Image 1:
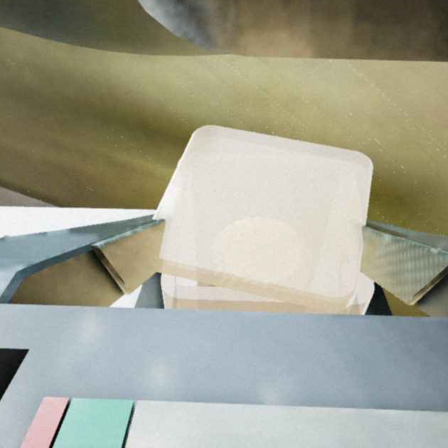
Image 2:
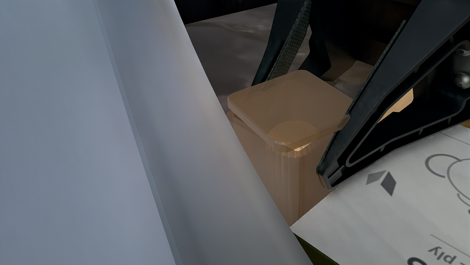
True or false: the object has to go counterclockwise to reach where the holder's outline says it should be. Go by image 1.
True.
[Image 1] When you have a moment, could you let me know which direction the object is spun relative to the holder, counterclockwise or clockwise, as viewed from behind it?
Clockwise
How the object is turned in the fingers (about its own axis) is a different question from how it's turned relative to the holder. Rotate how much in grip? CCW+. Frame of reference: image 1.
+12.7°
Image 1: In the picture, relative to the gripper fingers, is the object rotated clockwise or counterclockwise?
It's rotated clockwise.
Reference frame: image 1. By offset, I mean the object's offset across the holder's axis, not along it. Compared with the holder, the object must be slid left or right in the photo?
Right
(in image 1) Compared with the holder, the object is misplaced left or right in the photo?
Left
